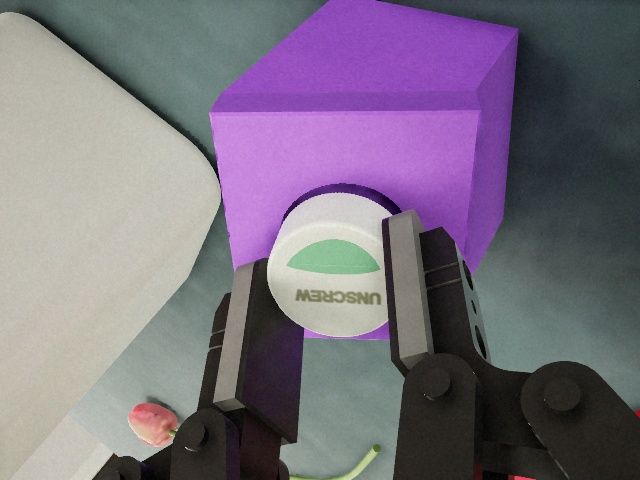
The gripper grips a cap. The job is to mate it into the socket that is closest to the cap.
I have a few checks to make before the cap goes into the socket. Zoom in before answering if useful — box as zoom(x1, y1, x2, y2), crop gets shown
zoom(210, 110, 480, 380)
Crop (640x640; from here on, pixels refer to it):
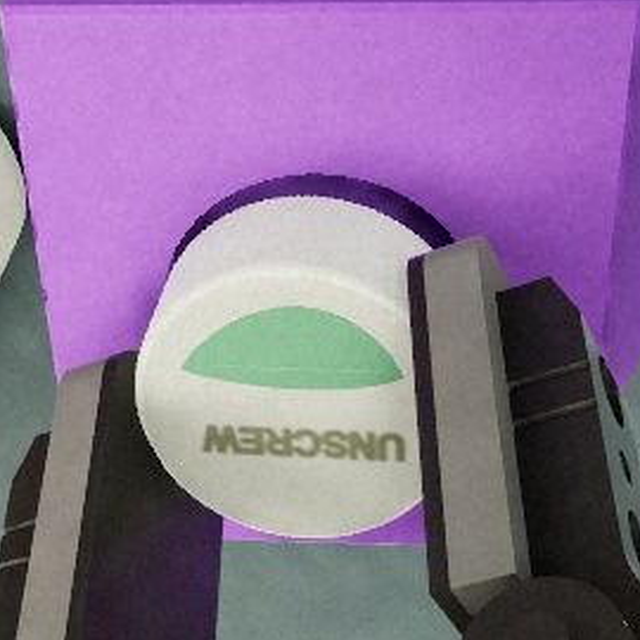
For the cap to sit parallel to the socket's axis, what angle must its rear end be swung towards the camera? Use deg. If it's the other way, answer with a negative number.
-3
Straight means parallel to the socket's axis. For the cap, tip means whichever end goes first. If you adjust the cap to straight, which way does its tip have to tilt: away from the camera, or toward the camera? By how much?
Toward the camera, 3 degrees
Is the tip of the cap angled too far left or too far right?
Too far right
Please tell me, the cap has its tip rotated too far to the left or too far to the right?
Too far to the right.
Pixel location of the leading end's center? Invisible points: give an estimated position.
(314, 335)
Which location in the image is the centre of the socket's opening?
(319, 312)
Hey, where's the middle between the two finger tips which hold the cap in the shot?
(307, 410)
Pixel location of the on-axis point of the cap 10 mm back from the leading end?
(300, 390)
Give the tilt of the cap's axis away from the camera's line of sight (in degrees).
33°
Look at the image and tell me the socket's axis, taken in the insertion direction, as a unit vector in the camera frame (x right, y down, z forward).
[0.09, -0.56, 0.82]
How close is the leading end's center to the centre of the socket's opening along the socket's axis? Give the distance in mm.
4.0 mm
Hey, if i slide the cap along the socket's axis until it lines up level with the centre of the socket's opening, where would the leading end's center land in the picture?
(316, 312)
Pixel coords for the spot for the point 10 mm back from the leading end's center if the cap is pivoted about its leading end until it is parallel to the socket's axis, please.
(308, 395)
